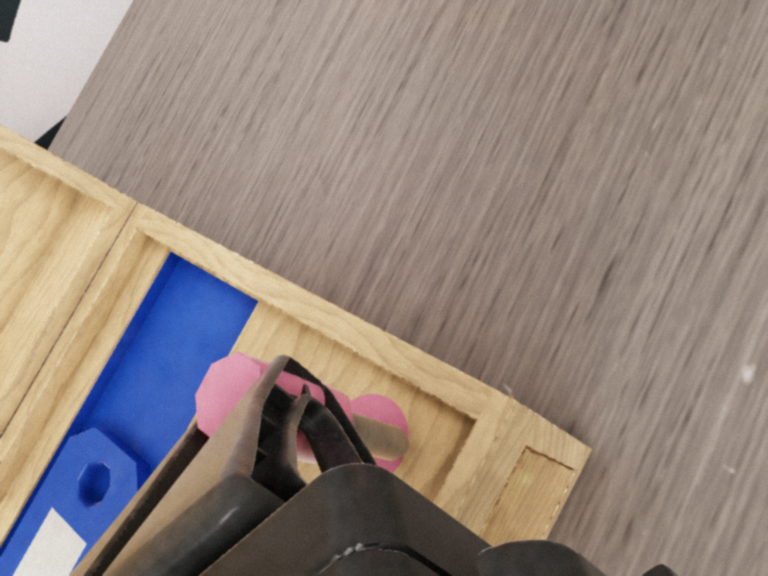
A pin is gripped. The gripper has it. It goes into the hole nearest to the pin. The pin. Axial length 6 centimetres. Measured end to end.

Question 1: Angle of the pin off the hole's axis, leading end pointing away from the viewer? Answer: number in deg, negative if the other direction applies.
-4

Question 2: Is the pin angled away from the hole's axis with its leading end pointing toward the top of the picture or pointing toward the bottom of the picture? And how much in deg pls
1 degree up

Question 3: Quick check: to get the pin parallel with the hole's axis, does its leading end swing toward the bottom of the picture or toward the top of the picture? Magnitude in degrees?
1 degree down

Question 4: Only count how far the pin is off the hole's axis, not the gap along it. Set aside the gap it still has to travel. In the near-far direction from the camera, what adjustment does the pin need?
Move it farther from the camera.

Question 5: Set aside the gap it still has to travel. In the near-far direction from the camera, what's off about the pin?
It's too near the camera.
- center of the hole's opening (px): (368, 438)
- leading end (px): (400, 445)
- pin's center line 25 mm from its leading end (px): (341, 428)
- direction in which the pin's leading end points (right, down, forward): [0.51, 0.31, 0.80]
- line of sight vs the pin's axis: 31 degrees
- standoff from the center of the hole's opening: 1.4 mm
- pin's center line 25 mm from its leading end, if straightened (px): (348, 428)
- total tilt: 4 degrees
